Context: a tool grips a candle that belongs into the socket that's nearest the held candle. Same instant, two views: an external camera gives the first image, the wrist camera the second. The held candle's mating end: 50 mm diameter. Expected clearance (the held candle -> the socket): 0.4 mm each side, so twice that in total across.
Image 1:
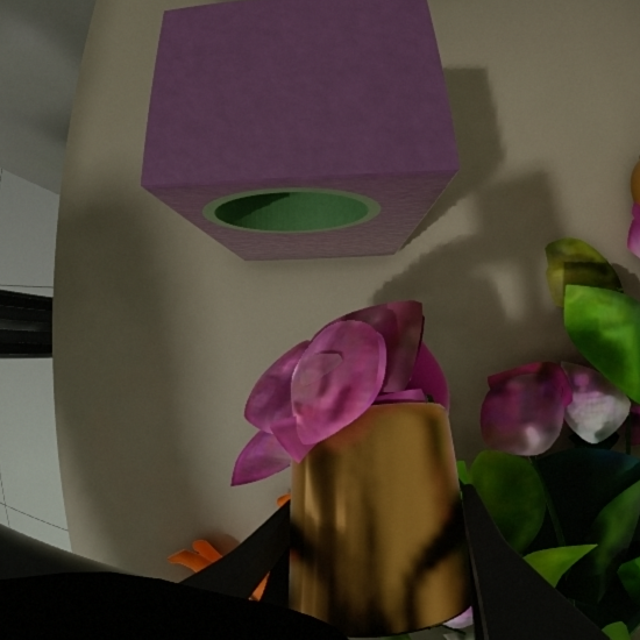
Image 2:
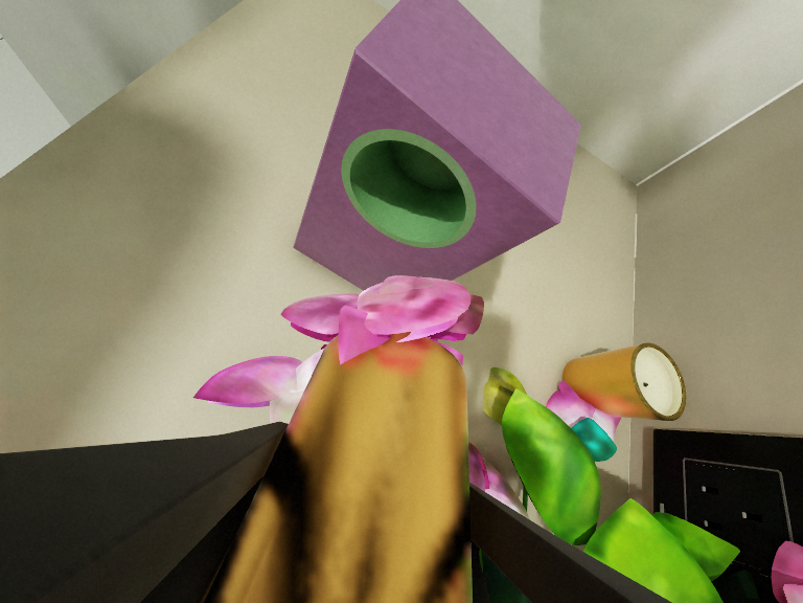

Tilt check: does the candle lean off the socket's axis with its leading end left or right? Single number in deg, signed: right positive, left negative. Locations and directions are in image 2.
-7

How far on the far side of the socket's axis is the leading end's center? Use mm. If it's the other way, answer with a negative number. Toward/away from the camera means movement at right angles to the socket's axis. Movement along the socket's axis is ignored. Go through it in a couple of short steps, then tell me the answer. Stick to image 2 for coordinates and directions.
Image 2: leading end at x=394, y=368, socket at x=405, y=199
Image 1: leading end at x=369, y=415, socket at x=291, y=214
Let g be the gap along the axis, d the offset away from image 2's camera, and s the offset to the right in image 2
s ≈ 23.0 mm
In image 2 it looks 48.0 mm out along the axis: 0.74 g + 0.67 d - 0.08 s = 48.0
In image 1 it looks 62.0 mm out along the axis: 0.97 g + 0.23 d - 0.08 s = 62.0
Solving: g = 65.3 mm, d = 2.3 mm
Final answer: 2.3

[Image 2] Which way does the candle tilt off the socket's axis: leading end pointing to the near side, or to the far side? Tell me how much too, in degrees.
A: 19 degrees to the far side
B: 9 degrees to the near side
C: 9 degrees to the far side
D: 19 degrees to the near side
A

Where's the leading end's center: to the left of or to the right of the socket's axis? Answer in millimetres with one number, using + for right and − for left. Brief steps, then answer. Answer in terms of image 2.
Leading end at x=394, y=368, socket at x=405, y=199
Gap along the axis ≈ 65.4 mm
Pushed straight in, it lands at x=453, y=227
Its miss has a component of 55.0 px right
Scale that way ≈ 2.39 px/mm
Offset = 55.0 / 2.39 = 23.0 mm
Final answer: 23.0
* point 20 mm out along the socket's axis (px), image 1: x=292, y=275
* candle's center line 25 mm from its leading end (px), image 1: x=375, y=494
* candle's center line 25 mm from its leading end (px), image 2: x=377, y=447
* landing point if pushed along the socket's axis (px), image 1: x=361, y=208

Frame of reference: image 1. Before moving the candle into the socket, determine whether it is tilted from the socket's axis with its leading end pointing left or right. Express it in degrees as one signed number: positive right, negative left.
-2

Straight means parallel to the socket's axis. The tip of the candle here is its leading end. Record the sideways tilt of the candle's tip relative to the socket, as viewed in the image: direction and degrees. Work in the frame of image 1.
Left, 2°
